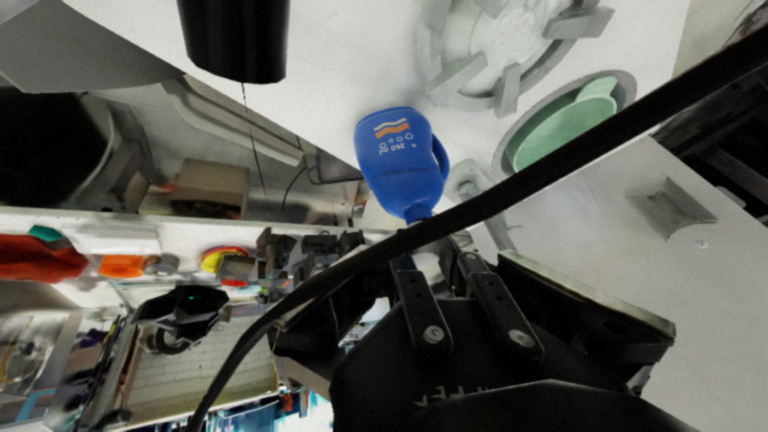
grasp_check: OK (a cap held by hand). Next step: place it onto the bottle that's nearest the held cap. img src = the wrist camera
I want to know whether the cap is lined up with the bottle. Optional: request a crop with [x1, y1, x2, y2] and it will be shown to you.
[370, 190, 470, 290]
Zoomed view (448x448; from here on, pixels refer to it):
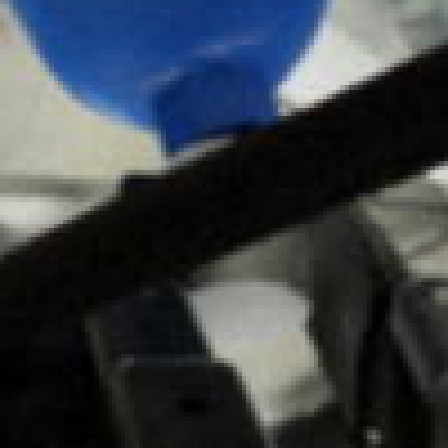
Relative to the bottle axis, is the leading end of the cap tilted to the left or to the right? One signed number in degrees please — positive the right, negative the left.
11
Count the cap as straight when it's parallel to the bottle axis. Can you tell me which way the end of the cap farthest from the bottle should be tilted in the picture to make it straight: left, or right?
Right
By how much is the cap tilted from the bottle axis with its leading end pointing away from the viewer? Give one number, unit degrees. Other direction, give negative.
11
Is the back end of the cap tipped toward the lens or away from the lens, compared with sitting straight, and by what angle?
Toward the lens, 11°
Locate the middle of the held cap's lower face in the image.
[232, 186]
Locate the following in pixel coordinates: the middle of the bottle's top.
[228, 155]
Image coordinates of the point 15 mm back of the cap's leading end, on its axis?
[240, 267]
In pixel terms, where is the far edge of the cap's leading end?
[246, 231]
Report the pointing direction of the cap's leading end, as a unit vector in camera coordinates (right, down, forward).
[0.03, -0.75, 0.66]
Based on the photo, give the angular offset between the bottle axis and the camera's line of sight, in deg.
62
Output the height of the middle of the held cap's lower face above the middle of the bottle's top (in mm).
4.3
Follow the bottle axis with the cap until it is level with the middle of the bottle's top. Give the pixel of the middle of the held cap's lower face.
[224, 163]
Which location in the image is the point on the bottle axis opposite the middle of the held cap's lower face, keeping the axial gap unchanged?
[236, 178]
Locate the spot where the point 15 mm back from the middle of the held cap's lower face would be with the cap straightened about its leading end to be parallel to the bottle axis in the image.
[263, 271]
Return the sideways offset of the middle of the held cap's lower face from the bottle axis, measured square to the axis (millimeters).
2.3
